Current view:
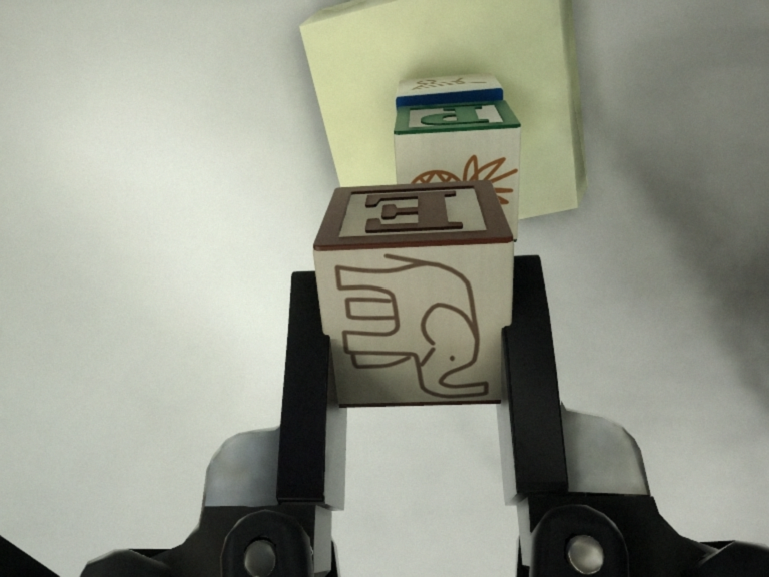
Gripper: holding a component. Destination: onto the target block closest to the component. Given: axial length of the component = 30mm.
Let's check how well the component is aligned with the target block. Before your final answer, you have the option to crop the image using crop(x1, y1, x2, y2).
crop(220, 20, 620, 420)
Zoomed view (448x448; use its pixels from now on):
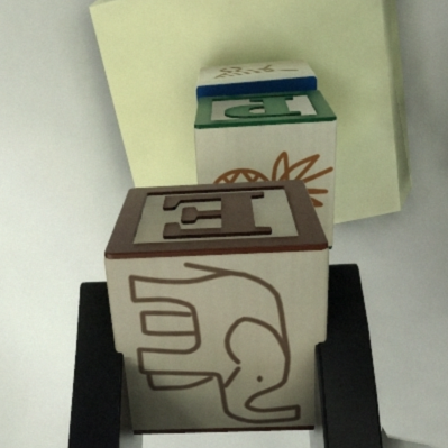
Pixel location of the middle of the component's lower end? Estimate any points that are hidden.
(219, 263)
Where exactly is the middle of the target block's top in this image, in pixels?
(266, 189)
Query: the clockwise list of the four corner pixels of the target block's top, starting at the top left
(192, 124), (338, 116), (333, 250), (201, 256)
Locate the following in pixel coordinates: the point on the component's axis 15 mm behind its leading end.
(219, 301)
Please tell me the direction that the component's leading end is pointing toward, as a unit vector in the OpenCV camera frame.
[0.04, -0.45, 0.89]
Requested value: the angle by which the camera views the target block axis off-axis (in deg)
19
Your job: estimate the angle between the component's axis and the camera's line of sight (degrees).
23
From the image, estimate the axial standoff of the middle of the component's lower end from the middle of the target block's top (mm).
30.8
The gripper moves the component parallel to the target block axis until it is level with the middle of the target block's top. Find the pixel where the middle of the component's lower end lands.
(220, 204)
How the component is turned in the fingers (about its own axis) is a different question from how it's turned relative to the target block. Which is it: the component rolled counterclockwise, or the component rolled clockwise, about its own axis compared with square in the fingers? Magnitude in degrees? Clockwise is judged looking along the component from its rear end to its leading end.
1° clockwise
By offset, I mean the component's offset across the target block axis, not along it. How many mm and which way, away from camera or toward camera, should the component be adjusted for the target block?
2.5 mm toward the camera.
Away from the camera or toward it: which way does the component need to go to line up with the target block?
toward
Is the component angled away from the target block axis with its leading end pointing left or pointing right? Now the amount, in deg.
1° left
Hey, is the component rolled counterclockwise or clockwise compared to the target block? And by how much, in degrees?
0°
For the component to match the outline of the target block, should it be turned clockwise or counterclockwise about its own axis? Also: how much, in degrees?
0°
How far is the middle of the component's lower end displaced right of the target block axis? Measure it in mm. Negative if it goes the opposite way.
-10.1
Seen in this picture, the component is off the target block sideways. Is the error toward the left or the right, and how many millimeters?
Toward the left, 10.1 mm
